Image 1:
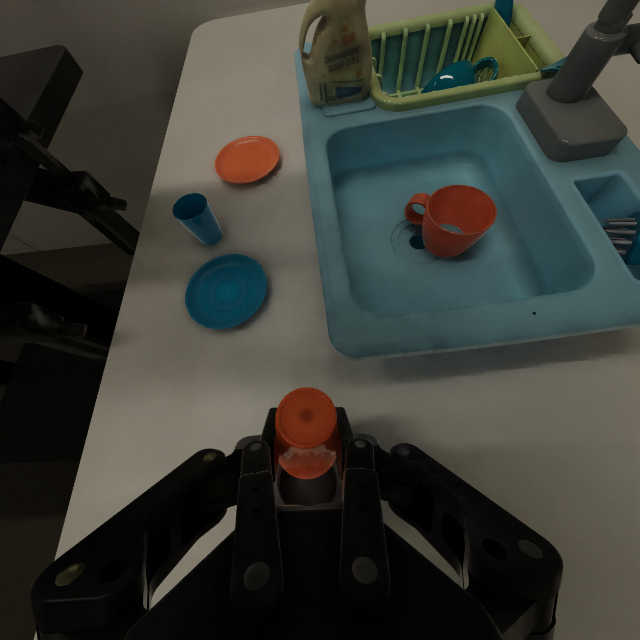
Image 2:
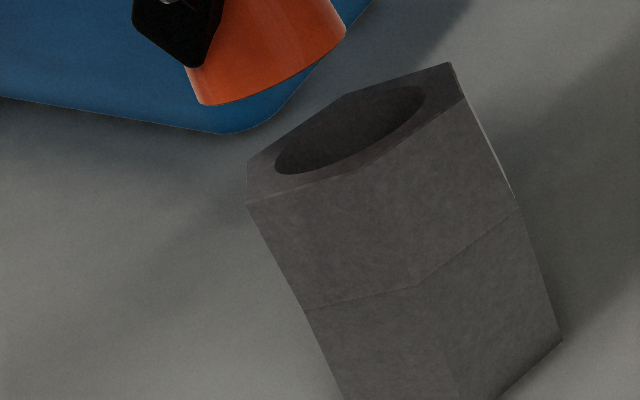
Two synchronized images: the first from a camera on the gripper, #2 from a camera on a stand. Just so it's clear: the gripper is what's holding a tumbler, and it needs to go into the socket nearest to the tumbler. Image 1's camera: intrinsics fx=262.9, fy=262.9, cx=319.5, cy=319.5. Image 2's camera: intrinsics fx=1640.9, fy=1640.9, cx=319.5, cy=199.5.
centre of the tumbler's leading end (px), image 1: (307, 442)
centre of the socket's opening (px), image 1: (307, 476)
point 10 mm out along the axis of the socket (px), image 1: (307, 473)
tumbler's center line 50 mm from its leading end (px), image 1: (306, 417)
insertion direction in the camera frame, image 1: [-0.03, 0.65, 0.76]
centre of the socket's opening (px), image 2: (349, 129)
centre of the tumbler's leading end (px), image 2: (272, 64)
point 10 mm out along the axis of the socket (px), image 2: (331, 94)
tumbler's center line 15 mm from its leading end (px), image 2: (245, 11)
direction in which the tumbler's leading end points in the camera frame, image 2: [0.43, 0.84, 0.32]
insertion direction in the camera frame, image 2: [0.45, 0.84, 0.30]
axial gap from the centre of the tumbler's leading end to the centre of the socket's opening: 20.8 mm
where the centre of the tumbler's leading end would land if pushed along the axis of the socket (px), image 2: (309, 135)
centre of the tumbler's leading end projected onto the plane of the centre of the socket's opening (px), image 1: (307, 451)
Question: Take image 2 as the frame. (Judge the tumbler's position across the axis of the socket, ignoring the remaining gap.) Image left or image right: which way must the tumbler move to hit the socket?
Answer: Image right
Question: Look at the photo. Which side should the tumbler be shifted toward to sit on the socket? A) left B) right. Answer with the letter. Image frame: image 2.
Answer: B
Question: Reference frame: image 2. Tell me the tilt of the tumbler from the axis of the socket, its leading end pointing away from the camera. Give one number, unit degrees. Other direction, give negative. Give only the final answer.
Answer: 1
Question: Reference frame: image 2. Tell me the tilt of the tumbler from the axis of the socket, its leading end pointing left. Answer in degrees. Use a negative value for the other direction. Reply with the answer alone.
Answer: 1
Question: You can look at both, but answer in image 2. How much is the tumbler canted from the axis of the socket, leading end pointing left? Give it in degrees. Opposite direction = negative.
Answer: 1
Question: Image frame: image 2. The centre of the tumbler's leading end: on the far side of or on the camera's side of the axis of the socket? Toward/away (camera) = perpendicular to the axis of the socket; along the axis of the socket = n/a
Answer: far side
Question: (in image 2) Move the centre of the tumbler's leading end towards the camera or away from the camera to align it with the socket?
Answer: towards
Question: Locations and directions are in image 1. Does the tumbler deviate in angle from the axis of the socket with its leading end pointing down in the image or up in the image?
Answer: up
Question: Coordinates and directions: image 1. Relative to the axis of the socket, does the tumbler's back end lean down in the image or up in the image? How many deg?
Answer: down, 2°
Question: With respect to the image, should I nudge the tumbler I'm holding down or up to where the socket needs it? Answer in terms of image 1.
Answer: down
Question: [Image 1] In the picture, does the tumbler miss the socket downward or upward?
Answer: It misses upward in the picture.
